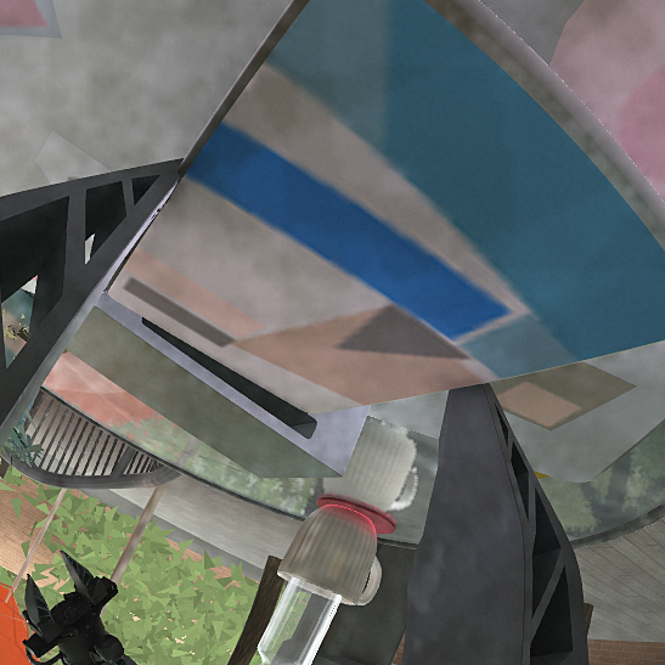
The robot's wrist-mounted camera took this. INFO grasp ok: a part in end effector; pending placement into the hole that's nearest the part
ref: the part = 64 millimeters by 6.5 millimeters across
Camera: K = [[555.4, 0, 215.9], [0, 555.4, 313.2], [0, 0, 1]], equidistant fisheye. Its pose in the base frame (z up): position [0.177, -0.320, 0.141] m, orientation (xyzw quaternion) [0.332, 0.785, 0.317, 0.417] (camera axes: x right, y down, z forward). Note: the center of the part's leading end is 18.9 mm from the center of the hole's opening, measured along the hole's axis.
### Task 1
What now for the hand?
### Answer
Tilt the part's tail end 5° away from the viewer, pivoting on its leading end. Roll it 4° clockwise, as seen from its tail end. Shift the part 8.9 mm toward the bottom of the picture and 12.8 mm away from the viewer. Then guide it straight in.

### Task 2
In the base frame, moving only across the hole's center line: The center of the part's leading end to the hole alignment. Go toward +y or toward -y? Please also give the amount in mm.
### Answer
+y, 14.8 mm

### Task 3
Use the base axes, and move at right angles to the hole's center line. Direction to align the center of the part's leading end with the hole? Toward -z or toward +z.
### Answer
-z

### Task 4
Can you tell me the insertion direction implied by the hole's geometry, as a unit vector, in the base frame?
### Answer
[1.00, 0.00, 0.00]

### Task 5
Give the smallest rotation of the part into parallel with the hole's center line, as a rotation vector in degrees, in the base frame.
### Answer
[0, -4, -3]

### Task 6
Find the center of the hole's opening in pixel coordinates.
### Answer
(234, 375)

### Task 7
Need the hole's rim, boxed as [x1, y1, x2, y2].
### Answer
[139, 302, 318, 441]

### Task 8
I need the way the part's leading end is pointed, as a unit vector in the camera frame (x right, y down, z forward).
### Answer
[-0.36, 0.24, 0.90]

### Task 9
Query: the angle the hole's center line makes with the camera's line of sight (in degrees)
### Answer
29°

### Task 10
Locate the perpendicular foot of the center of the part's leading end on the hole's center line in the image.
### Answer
(267, 364)

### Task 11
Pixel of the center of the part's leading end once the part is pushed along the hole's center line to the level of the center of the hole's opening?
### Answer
(186, 361)

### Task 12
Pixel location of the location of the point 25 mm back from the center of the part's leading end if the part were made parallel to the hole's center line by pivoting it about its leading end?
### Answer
(265, 324)

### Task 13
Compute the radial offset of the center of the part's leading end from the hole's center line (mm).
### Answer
15.6 mm
